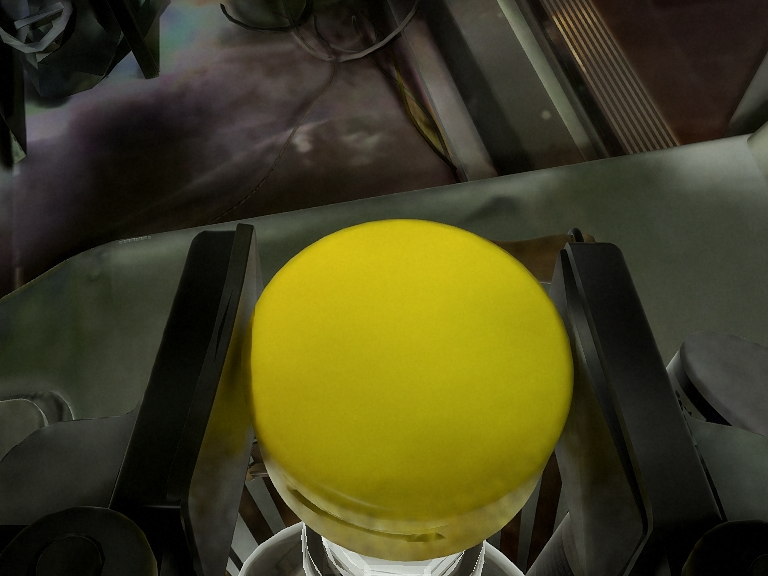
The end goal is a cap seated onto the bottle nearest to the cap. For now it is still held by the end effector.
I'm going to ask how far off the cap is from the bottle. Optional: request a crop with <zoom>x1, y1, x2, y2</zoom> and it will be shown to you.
<zoom>190, 136, 630, 576</zoom>
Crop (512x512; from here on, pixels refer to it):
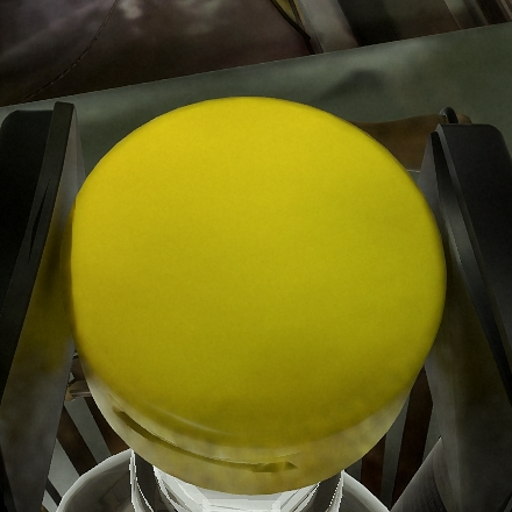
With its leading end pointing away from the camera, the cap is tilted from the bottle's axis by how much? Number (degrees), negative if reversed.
1
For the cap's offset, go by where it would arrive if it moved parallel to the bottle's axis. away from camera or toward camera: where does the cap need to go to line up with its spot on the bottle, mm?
away from camera, 7.7 mm
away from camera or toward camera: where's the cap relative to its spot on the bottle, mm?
toward camera, 7.7 mm
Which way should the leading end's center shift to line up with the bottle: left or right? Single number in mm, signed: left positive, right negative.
-0.6
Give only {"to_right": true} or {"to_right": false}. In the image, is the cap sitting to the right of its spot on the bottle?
{"to_right": false}
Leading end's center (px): (248, 321)
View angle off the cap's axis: 23 degrees
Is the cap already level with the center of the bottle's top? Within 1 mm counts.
No
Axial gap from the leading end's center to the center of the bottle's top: 53.3 mm
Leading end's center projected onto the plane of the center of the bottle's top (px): (231, 467)
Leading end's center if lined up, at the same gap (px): (261, 255)
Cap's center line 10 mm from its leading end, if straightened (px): (252, 278)
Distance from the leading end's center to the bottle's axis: 7.7 mm
